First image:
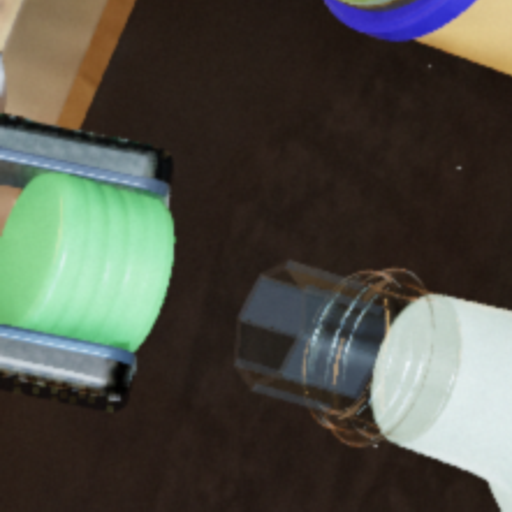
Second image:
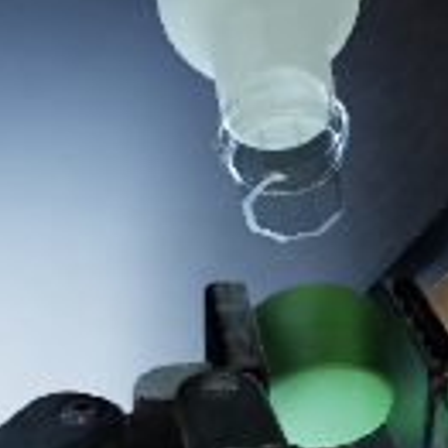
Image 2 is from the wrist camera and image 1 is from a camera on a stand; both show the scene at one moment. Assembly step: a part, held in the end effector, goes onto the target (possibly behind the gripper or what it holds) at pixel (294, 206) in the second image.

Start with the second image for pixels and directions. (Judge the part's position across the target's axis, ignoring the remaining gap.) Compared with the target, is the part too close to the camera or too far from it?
Too far
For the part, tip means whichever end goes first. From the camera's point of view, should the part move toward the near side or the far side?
Toward the near side.
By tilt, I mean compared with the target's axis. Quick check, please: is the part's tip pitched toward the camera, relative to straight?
No
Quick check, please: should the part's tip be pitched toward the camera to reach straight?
Yes
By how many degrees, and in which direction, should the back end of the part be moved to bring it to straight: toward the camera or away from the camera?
6°, away from the camera
